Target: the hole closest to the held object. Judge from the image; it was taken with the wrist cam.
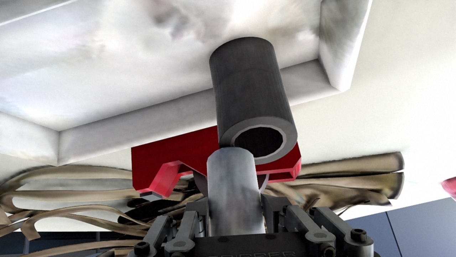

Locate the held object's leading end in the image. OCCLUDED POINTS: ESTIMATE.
[230, 158]
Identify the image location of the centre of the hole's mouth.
[258, 143]
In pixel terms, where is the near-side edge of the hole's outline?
[257, 127]
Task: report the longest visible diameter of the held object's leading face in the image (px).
45 px
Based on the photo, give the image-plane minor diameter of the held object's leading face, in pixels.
25 px
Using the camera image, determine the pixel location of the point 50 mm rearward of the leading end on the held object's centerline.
[236, 221]
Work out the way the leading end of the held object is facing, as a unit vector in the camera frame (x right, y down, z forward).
[-0.08, -0.78, 0.62]
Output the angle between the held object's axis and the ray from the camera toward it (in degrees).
57°
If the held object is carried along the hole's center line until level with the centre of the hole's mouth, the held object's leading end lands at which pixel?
[229, 156]
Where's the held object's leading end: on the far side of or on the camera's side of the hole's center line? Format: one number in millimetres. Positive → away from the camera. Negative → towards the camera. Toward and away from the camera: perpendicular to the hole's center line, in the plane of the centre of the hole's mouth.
11.3
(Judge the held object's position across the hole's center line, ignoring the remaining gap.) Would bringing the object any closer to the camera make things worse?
No
